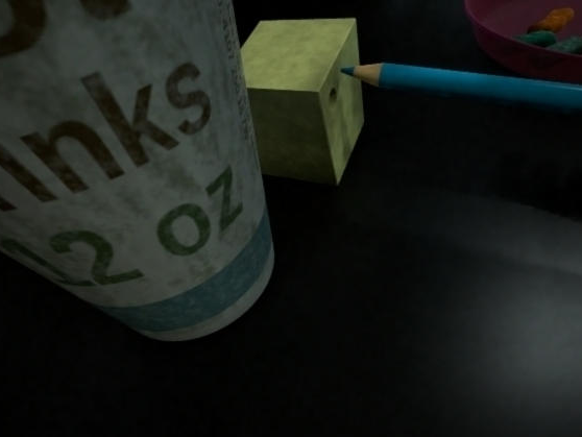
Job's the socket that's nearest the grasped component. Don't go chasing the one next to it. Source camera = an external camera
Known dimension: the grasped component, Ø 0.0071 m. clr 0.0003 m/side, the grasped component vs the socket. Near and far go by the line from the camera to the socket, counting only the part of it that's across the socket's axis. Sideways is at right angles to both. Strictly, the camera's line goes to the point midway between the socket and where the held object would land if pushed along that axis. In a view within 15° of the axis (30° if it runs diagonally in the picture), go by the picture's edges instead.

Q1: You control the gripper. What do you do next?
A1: Swing the grasped component's back end 5 degrees up in the image, pivoting on its leading end. Move the grasped component 9 mm down in the image and 1 mm farther from the camera. Then slide it straight in.

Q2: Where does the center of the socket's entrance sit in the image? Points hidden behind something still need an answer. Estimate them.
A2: [332, 99]

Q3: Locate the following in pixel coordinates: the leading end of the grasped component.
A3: [340, 70]

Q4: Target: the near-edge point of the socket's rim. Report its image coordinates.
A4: [328, 99]

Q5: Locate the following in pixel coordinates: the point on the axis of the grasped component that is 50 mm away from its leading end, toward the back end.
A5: [501, 90]

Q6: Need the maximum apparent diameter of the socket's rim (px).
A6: 24 px

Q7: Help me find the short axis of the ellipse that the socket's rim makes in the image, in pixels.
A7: 7 px

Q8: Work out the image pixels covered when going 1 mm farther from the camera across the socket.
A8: 1.0

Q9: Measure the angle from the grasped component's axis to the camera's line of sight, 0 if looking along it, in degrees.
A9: 69 degrees

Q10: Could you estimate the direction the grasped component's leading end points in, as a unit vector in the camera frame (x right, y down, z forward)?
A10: [-0.89, -0.31, 0.35]

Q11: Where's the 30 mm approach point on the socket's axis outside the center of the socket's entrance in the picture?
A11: [419, 104]

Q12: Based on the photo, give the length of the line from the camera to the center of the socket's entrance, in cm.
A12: 13.2 cm

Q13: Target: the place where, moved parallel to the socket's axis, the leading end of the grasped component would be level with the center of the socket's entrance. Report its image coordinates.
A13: [333, 69]

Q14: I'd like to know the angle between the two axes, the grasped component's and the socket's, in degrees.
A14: 5 degrees
